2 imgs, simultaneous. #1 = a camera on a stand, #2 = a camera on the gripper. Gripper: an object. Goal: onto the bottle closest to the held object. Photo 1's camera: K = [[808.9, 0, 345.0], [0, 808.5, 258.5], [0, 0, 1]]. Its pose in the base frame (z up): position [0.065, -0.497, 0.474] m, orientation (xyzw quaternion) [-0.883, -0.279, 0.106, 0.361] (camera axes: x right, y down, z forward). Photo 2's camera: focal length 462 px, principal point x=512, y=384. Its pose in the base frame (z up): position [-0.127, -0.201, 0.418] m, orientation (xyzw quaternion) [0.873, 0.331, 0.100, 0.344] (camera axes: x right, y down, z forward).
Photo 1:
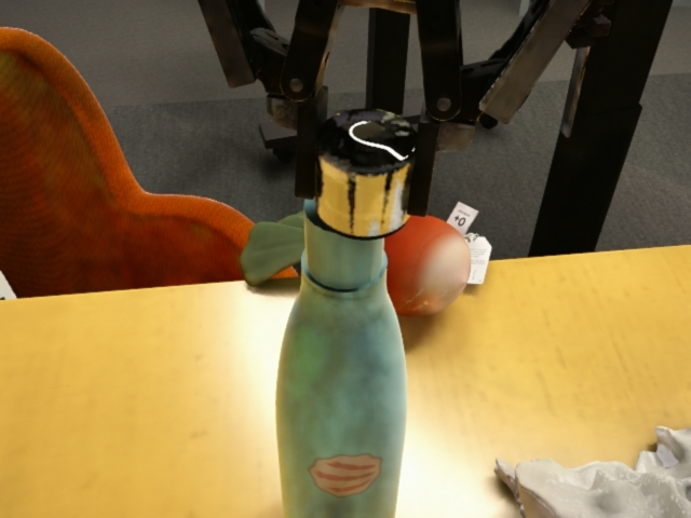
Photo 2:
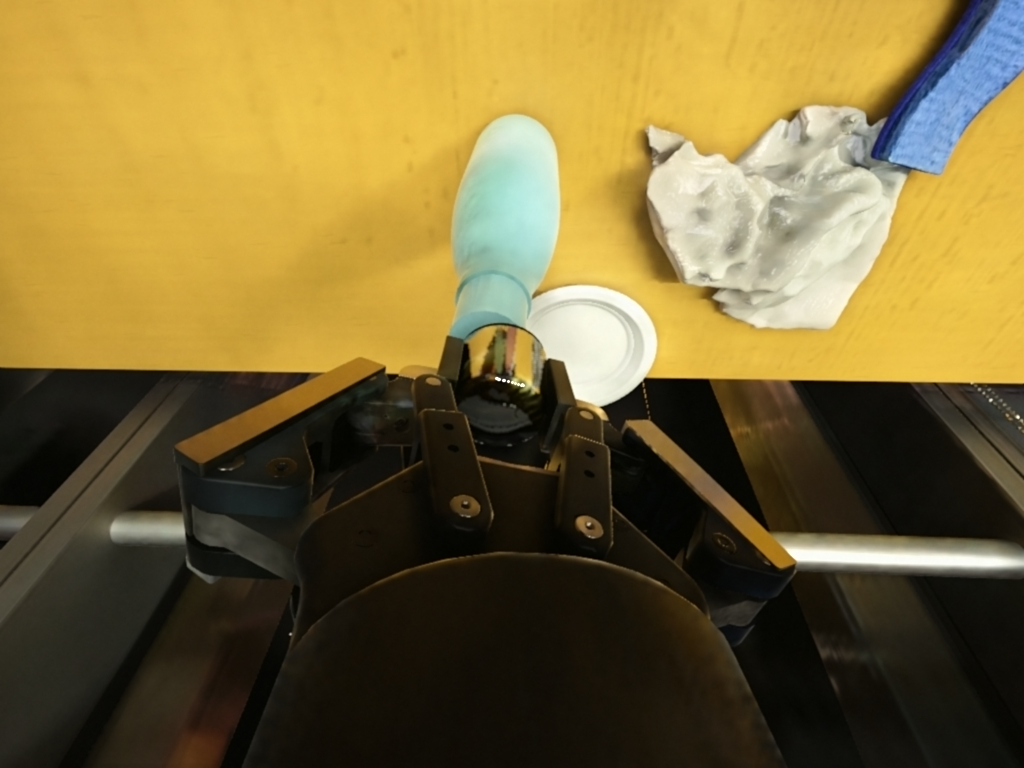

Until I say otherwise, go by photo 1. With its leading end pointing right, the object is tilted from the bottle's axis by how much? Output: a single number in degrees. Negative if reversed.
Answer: 0
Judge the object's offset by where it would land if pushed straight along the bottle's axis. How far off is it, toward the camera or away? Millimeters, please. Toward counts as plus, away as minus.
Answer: +4 mm
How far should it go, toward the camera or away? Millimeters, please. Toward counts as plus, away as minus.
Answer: -4 mm
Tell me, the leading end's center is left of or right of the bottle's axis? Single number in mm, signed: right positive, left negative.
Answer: 7
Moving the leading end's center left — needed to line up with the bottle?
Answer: yes
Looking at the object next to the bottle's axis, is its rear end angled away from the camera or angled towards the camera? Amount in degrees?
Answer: 0°
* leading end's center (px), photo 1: x=363, y=207
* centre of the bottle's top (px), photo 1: x=344, y=205
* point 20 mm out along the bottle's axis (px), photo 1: x=345, y=165
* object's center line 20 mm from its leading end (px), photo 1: x=365, y=166
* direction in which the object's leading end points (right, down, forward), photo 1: [-0.02, 0.70, 0.71]
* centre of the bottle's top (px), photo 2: x=486, y=343
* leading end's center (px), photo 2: x=502, y=358
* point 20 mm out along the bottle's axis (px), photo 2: x=481, y=375
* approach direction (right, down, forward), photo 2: [0.05, -0.67, 0.74]
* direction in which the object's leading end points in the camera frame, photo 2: [0.05, -0.66, 0.75]
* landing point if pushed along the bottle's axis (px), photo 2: x=502, y=353
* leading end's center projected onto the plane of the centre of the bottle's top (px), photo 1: x=363, y=212
